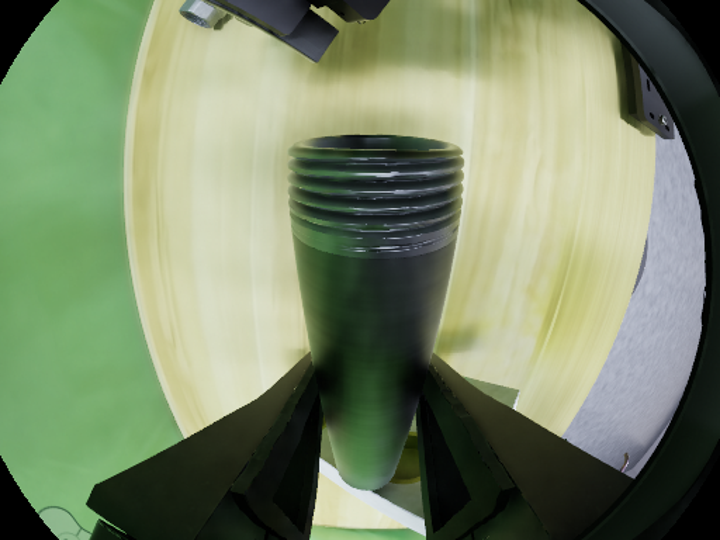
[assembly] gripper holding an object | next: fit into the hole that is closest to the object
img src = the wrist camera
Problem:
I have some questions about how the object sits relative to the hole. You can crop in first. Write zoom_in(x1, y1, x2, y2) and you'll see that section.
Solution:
zoom_in(210, 230, 520, 540)
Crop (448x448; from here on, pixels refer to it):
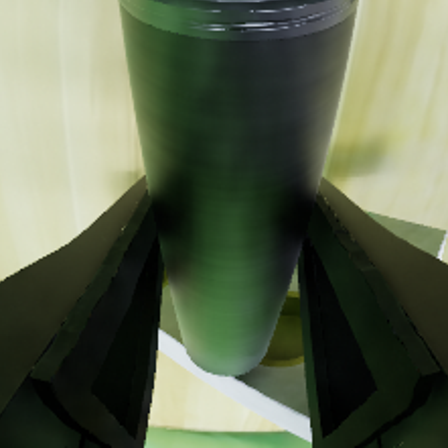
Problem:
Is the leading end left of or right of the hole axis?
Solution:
Left
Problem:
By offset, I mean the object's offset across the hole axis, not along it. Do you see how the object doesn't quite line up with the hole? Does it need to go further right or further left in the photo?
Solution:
It needs to go further right.
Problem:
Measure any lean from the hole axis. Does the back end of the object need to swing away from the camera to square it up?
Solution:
Yes
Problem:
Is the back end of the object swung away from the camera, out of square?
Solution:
No
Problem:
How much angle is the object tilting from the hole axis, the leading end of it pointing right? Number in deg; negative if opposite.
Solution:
-7
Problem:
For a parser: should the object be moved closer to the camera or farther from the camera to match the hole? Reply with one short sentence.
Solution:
It should be moved farther from the camera.
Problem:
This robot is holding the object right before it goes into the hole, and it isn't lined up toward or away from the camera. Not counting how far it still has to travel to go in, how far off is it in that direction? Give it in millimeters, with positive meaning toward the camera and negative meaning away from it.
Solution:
+5 mm
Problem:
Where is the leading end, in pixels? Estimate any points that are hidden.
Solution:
(226,338)
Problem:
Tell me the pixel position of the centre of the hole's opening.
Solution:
(282,326)
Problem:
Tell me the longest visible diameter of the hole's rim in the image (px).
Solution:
83 px
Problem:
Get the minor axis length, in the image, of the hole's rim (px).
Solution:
64 px
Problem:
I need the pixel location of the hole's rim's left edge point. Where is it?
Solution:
(241,333)
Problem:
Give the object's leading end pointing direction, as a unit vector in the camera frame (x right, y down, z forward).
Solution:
[0.00, 0.85, 0.53]
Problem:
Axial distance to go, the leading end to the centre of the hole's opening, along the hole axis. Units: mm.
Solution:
6 mm
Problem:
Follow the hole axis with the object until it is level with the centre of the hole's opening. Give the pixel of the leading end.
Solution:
(228,346)
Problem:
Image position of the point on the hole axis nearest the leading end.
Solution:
(281,318)
